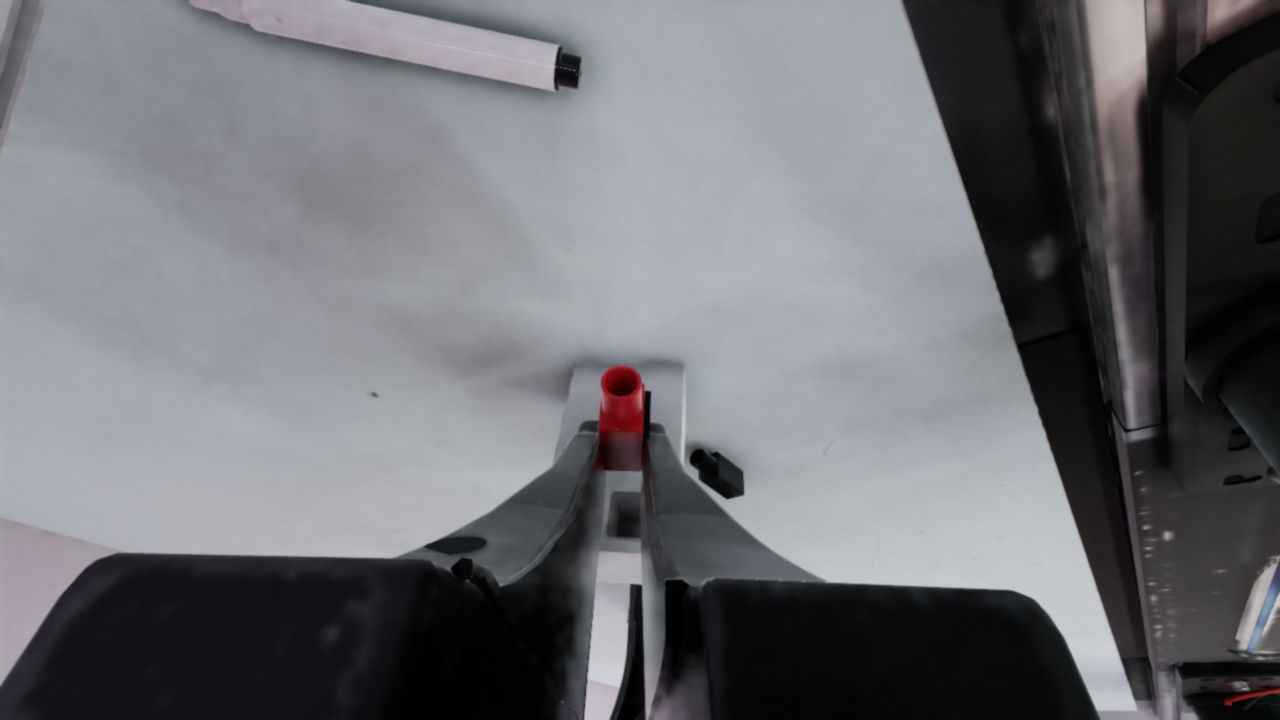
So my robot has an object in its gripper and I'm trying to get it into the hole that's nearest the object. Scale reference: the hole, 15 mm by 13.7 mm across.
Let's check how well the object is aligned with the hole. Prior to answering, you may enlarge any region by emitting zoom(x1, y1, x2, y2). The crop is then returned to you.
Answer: zoom(450, 330, 690, 570)
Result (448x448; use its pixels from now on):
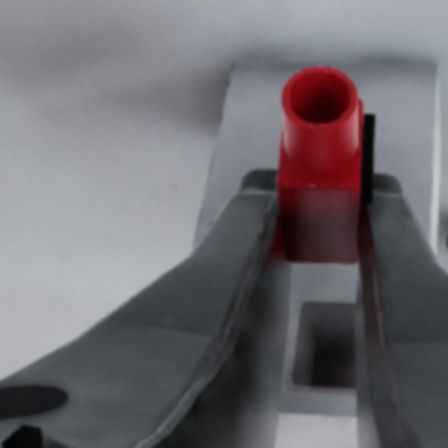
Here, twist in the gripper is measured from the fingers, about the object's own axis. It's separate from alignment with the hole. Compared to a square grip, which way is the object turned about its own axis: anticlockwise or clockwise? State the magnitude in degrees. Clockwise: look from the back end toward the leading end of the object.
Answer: 0.5 degrees clockwise
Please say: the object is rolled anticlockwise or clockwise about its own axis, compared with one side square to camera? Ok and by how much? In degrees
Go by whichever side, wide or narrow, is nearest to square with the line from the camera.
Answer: 4.8 degrees clockwise
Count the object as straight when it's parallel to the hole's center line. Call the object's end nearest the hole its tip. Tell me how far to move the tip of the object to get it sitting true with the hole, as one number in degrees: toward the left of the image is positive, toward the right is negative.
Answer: -4.4°
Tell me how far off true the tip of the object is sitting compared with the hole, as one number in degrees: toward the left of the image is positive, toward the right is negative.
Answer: 4.4°
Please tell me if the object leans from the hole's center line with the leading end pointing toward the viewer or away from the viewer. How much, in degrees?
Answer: 5.0 degrees away
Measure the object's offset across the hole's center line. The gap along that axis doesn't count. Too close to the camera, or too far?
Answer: Too far.
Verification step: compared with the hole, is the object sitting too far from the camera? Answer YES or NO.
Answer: YES
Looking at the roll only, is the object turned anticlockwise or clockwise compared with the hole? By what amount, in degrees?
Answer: 2.6 degrees anticlockwise
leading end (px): (329, 221)
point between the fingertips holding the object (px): (330, 157)
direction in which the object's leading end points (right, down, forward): [-0.01, 0.58, 0.81]
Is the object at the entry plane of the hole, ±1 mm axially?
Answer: no
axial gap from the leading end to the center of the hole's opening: 32.6 mm
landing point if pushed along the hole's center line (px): (349, 316)
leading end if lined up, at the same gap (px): (313, 251)
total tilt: 6.6 degrees
